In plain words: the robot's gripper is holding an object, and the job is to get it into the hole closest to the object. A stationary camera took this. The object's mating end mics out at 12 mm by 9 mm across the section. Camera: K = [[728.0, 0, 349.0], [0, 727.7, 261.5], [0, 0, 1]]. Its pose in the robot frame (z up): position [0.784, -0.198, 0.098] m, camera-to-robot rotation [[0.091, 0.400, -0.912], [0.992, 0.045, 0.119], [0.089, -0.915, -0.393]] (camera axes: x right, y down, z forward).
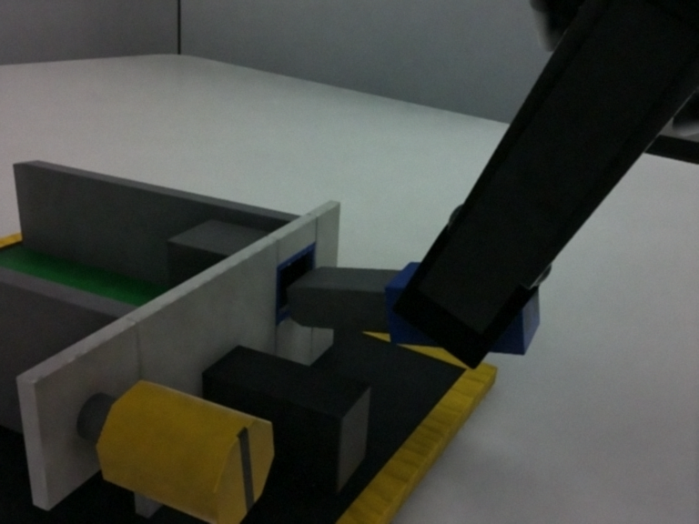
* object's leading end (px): [299, 295]
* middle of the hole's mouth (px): [296, 283]
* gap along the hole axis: 2 mm
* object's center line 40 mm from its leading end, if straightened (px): [482, 341]
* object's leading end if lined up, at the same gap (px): [306, 285]
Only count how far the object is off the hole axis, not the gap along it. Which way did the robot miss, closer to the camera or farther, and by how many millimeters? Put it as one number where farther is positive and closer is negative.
-2 mm
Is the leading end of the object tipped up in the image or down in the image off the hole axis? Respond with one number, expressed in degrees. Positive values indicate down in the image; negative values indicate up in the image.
9
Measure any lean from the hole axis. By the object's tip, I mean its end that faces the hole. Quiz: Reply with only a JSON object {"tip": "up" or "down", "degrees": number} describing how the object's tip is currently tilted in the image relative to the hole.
{"tip": "down", "degrees": 9}
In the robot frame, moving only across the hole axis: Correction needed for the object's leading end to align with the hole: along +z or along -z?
+z
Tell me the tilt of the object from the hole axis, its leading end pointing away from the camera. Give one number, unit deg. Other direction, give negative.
5
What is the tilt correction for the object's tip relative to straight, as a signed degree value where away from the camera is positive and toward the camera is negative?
-5°
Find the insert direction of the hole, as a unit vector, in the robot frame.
[-0.50, -0.86, -0.04]
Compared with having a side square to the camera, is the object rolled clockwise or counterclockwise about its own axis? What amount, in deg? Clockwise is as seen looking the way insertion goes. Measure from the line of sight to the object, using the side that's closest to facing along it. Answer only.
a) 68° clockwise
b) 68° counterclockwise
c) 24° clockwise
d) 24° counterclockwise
d
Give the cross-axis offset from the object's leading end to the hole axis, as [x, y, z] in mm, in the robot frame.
[-2.5, 1.4, 1.1]
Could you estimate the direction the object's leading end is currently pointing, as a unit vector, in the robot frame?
[-0.49, -0.84, -0.22]
